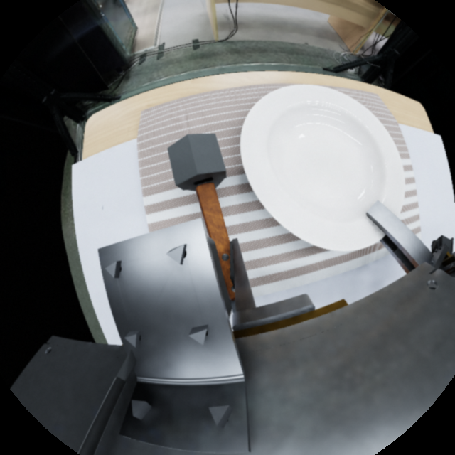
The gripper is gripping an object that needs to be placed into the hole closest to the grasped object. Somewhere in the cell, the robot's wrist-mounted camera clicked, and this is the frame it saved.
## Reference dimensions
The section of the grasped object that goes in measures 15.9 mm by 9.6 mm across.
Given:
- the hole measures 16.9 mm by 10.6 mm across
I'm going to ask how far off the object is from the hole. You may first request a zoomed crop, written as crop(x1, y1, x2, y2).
crop(150, 150, 250, 250)
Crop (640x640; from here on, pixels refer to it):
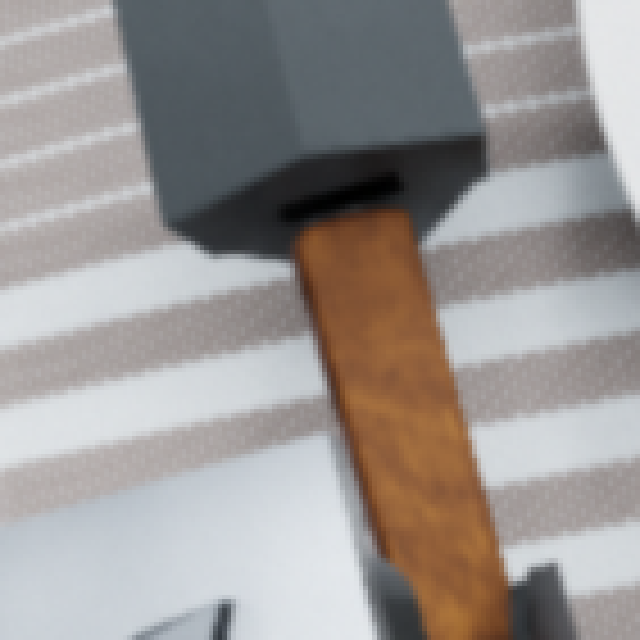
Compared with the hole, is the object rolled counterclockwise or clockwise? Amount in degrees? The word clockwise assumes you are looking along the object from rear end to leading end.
Clockwise, 8 degrees
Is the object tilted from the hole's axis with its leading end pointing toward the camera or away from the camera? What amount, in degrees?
Away, 1 degree
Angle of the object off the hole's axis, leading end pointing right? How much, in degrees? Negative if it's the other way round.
-1
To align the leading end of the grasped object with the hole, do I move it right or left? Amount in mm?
0 mm
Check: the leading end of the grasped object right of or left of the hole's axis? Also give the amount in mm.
0 mm
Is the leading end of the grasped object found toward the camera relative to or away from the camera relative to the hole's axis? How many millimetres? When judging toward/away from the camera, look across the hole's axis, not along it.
Hard to tell from this view: somewhere between 1 mm away and 11 mm away. I'd look again from closer, or from another side.
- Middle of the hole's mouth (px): (337, 200)
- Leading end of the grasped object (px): (344, 223)
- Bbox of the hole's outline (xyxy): [274, 174, 403, 224]
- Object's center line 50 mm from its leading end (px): (451, 598)
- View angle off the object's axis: 76 degrees
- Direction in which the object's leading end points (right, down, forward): [-0.28, -0.96, -0.01]
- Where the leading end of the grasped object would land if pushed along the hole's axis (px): (339, 203)
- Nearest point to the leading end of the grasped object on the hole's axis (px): (342, 219)
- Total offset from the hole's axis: 2 mm
